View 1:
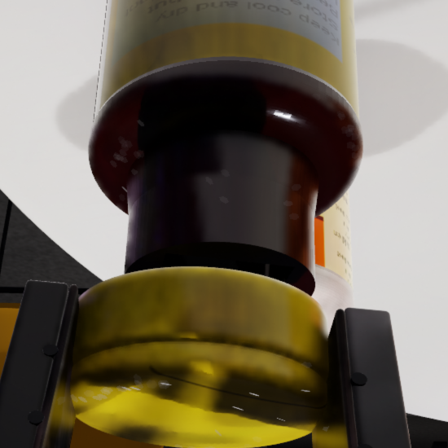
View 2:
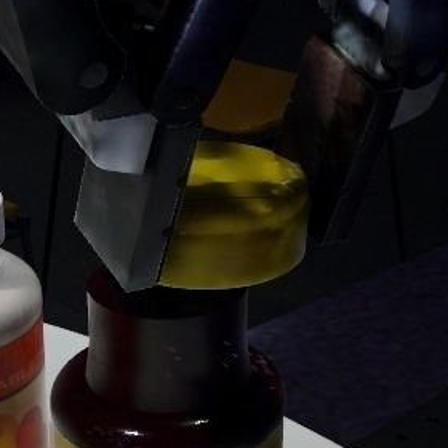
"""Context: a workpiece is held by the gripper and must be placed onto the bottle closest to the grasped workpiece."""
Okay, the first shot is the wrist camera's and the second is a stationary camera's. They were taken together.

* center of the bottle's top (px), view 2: [167, 283]
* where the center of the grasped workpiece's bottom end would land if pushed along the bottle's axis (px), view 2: [204, 293]
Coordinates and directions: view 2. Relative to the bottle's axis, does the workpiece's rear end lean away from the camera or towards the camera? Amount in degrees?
1 degree towards
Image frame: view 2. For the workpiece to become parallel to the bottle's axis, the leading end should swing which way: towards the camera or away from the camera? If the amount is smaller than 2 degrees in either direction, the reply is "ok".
ok
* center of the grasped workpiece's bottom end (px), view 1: [196, 325]
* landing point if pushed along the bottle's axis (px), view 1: [199, 264]
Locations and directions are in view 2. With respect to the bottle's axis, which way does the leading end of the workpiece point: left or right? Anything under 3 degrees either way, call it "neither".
neither
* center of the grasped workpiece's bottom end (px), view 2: [204, 244]
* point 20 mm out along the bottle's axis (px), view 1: [213, 397]
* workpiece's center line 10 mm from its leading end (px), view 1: [194, 385]
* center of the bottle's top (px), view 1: [217, 287]
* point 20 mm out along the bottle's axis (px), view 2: [166, 191]
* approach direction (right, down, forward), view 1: [0.09, -0.92, 0.39]
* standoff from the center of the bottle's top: 10.8 mm
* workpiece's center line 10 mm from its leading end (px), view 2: [205, 197]
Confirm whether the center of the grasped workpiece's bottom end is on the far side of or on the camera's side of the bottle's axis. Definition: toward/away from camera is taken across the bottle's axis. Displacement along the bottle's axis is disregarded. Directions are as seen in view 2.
camera's side
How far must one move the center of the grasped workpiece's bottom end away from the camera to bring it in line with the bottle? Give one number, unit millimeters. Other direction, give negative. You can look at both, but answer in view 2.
+4.9
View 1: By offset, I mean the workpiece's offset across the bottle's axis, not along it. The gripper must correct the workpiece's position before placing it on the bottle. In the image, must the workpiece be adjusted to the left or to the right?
To the right
